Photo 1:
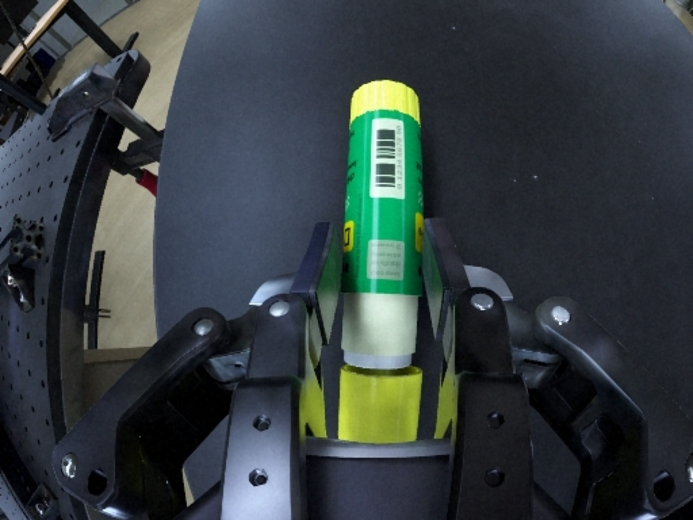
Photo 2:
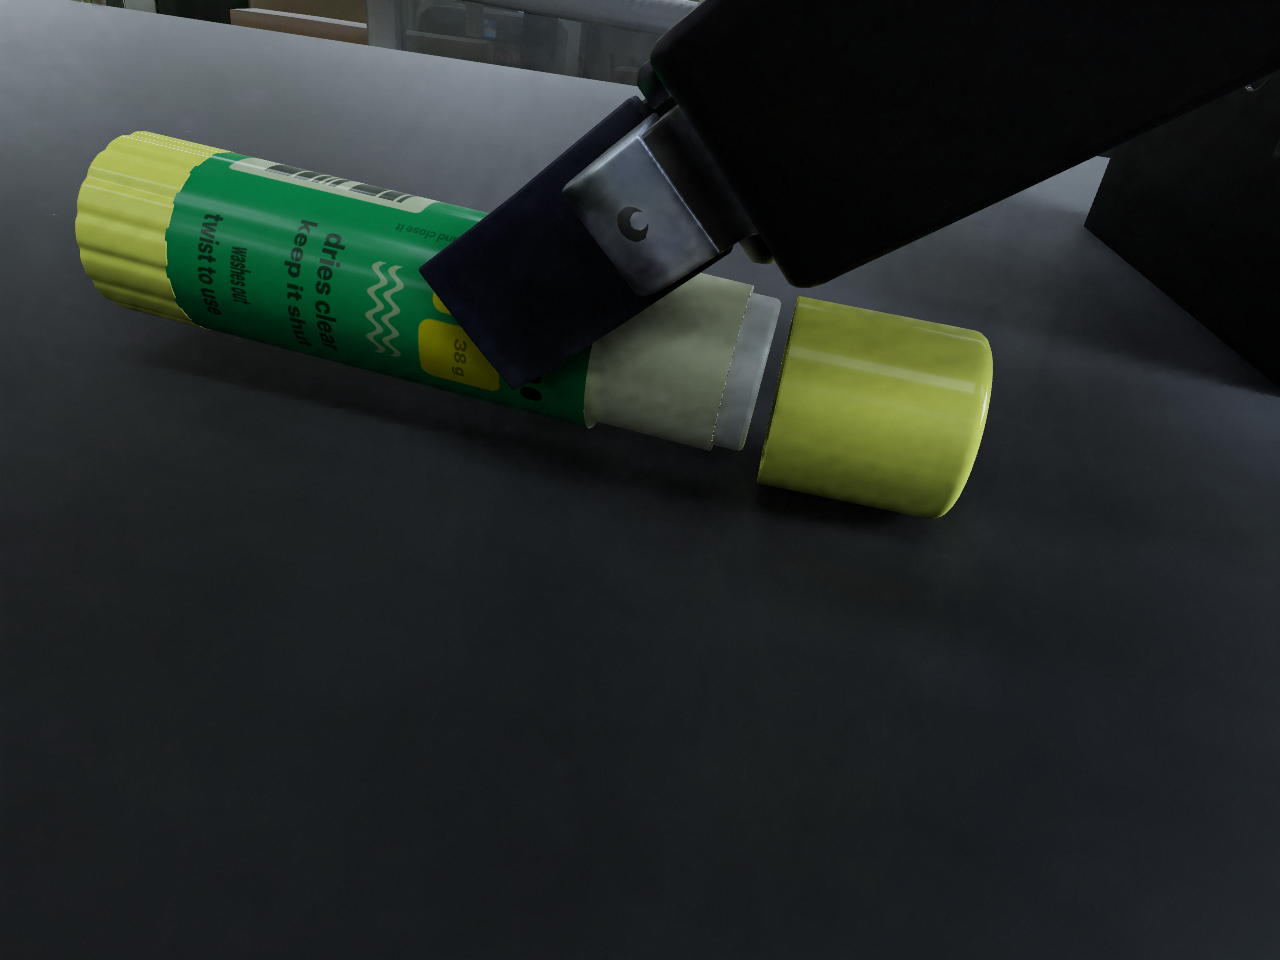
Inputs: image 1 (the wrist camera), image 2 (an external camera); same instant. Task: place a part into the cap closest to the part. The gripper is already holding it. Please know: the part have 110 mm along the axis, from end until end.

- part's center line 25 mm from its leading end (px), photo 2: (612, 339)
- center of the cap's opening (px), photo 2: (777, 390)
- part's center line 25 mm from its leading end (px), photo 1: (381, 295)
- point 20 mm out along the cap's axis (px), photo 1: (384, 316)
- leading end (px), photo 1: (377, 362)
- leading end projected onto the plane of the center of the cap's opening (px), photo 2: (779, 380)
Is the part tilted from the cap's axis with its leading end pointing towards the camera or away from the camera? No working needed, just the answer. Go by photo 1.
away
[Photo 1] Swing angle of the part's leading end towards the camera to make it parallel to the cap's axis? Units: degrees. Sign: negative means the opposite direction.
3
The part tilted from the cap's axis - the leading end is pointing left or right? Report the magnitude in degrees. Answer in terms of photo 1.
1 degree left
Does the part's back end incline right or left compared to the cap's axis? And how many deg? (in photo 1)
1 degree right
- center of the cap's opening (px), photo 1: (381, 368)
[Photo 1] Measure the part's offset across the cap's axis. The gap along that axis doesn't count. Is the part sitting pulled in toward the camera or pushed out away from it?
Pulled in toward the camera, 2.4 mm.
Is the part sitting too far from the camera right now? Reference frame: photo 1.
No
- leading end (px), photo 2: (762, 377)
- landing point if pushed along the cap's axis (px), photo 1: (377, 369)
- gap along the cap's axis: 2.8 mm
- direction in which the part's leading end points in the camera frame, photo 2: [0.96, 0.26, -0.10]
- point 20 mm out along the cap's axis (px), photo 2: (657, 366)
